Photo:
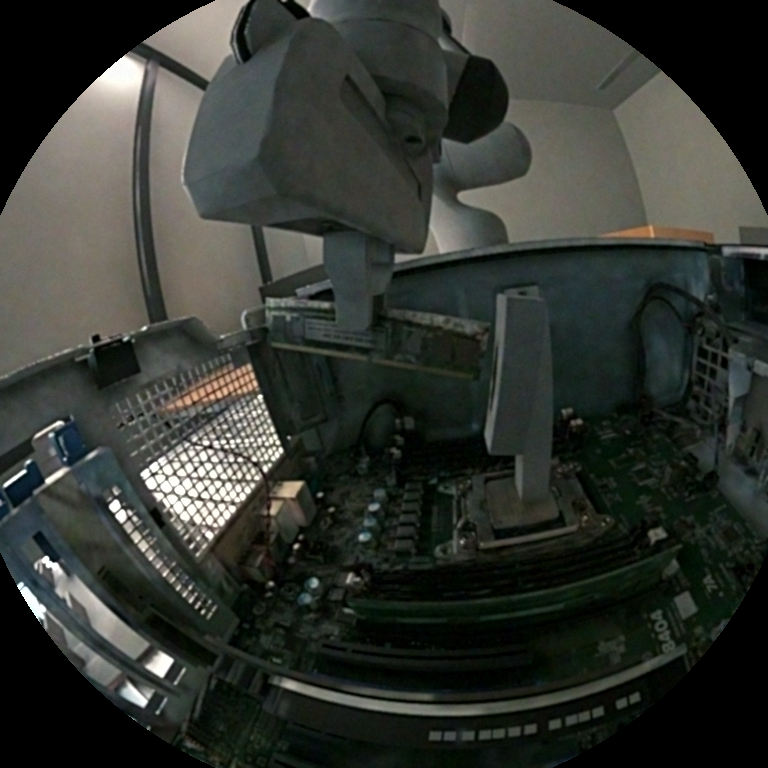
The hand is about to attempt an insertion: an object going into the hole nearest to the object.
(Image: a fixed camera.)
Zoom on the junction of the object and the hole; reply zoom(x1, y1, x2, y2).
zoom(270, 170, 570, 470)
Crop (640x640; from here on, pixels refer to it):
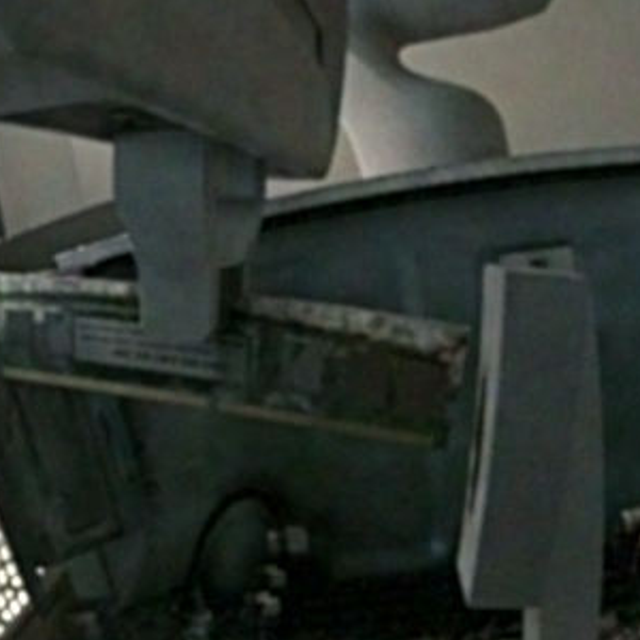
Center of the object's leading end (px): (457, 390)
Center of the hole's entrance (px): (478, 448)
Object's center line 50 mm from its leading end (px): (259, 357)
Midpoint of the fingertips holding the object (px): (197, 336)
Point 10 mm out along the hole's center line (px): (436, 446)
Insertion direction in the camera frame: [0.98, 0.03, -0.17]
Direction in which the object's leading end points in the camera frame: [0.95, 0.18, -0.24]
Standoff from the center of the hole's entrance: 4 mm
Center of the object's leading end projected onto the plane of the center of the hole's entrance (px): (475, 391)
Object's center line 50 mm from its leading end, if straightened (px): (253, 385)

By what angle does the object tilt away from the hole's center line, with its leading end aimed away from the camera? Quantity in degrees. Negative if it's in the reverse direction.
-4

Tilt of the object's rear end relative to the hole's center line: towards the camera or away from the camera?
Away

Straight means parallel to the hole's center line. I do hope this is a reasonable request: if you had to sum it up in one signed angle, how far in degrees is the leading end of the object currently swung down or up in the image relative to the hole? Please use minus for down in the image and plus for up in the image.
-8°

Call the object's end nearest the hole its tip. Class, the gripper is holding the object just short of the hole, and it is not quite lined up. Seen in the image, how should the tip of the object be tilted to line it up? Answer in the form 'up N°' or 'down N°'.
up 8°

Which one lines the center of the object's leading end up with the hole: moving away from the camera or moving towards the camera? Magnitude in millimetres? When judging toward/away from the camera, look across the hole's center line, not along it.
Hard to tell from this view: somewhere between 9 mm towards and 2 mm away. I'd look again from closer, or from another side.
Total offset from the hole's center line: 15 mm
